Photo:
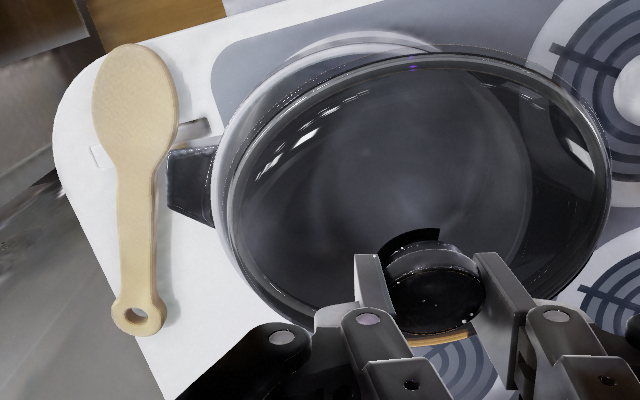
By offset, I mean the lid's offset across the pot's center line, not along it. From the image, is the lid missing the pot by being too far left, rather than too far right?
No
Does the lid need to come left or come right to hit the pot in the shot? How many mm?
Left, 14.9 mm
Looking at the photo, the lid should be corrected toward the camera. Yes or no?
No
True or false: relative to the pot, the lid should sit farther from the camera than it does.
True
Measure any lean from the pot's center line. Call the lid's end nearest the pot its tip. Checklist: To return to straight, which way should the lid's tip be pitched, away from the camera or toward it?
The tip should be pitched 19° away from the camera.
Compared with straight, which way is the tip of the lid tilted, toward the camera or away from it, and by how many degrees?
Toward the camera, 19°
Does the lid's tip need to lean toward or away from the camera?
It needs to lean away from the camera.
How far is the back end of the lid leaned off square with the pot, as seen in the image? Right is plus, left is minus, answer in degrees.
2°
